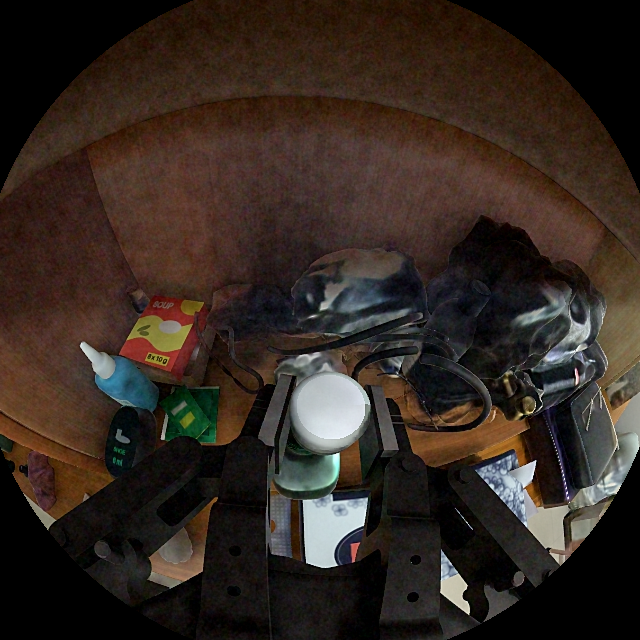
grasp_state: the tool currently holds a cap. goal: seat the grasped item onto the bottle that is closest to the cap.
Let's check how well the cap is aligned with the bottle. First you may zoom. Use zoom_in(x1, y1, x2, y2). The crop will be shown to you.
zoom_in(220, 330, 380, 490)
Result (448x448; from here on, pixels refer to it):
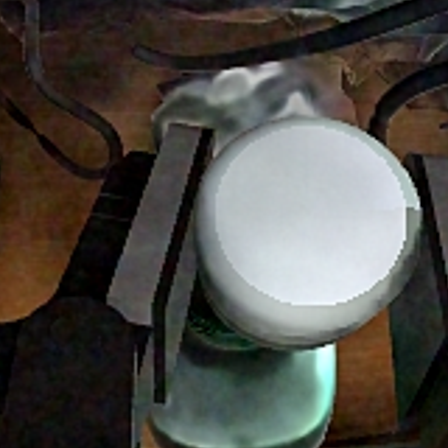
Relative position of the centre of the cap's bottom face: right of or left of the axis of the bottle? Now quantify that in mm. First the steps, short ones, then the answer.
Lower end at [293, 258], bottle at [236, 271]
Gap along the axis ≈ 8.5 mm
Pushed straight on, it lands at [289, 270]
Its miss has a component of 52.6 px right
Scale that way ≈ 5.84 px/mm
Offset = 52.6 / 5.84 = 9.0 mm
Answer: right, 9.0 mm
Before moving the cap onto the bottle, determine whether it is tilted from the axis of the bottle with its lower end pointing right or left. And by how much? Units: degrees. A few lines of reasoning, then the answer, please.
Lower end at [293, 258]
20 mm back along its center line: [308, 221]
If it were straight, that would be at [306, 221]
The difference has a component of 1.8 px right
At about 7.47 px/mm, that's 1.8 / 7.47 = 0.2 mm
Its top leans asin(0.2 / 20) = 1° that way, so its lower end points left
Answer: left, 1°
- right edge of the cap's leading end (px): [388, 257]
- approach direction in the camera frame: [-0.07, 0.63, 0.77]
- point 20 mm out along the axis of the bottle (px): [238, 239]
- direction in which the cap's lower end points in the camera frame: [-0.08, 0.63, 0.77]
